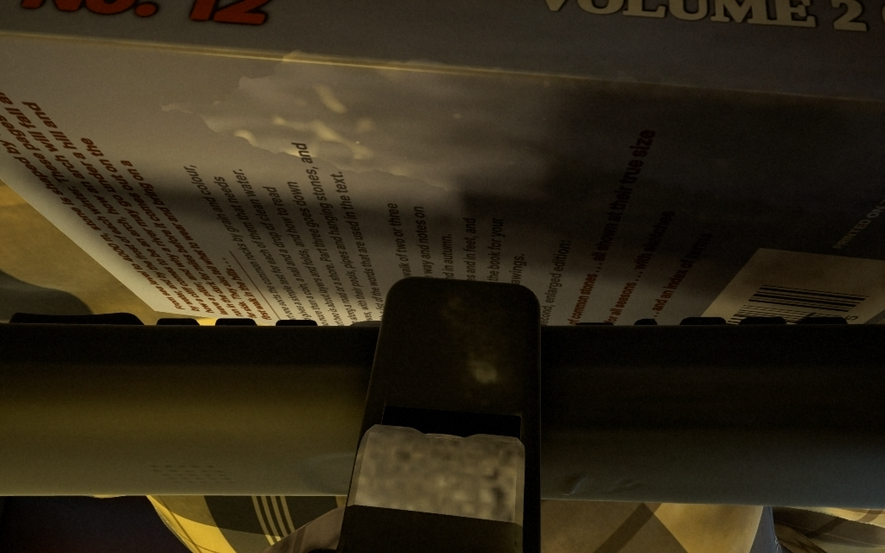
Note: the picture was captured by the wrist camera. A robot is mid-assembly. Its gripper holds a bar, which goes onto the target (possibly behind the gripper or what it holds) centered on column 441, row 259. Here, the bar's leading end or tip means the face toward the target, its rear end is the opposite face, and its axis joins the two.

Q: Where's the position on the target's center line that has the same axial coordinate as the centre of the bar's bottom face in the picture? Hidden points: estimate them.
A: [424, 362]

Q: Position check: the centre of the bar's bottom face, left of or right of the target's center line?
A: left

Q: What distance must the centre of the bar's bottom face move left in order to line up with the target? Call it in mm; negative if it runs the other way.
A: -2

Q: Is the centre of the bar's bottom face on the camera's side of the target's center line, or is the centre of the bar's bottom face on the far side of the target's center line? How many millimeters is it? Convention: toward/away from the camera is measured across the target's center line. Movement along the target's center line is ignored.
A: camera's side, 2 mm

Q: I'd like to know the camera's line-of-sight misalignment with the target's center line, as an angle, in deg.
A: 64 degrees

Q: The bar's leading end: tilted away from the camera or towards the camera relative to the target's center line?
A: away

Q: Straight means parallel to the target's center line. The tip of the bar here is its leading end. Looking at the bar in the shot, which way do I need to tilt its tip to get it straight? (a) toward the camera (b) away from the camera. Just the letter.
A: a

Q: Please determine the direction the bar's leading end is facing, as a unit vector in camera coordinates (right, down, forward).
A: [0.02, -0.85, 0.52]

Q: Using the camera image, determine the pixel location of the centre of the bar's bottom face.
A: [416, 357]

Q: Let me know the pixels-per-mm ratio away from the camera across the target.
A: 2.2

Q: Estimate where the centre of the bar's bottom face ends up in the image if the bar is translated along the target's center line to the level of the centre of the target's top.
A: [433, 254]

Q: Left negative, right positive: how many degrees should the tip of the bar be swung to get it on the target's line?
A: 7°
